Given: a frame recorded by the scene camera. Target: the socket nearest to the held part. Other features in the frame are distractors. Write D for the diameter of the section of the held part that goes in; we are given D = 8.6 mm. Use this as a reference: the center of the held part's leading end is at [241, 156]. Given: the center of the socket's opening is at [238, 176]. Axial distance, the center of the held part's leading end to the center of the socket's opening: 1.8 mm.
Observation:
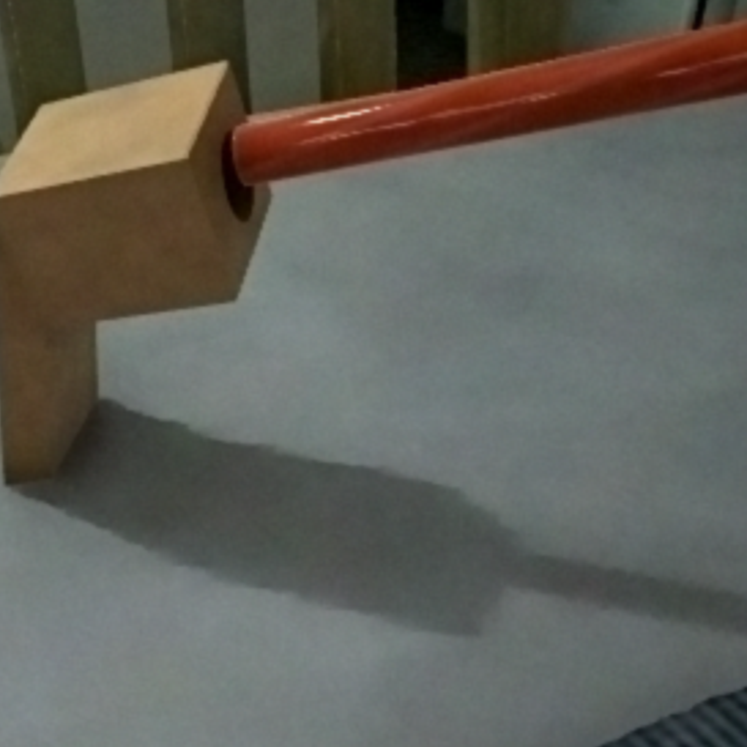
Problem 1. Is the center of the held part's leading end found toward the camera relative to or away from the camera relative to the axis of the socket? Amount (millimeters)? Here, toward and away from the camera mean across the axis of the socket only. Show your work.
Leading end at [241, 156], socket at [238, 176]
Gap along the axis ≈ 1.8 mm
Pushed straight in, it lands at [229, 158]
Its miss has a component of 5.6 px toward the camera
Scale that way ≈ 2.23 px/mm
Offset = 5.6 / 2.23 = 2.5 mm
=> Toward, 2.5 mm
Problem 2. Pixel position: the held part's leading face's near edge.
[232, 158]
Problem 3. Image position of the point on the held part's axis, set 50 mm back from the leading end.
[626, 80]
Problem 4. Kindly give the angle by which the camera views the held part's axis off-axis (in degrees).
73 degrees
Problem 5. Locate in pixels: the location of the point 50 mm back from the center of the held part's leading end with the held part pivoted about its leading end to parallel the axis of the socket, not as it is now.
[625, 79]
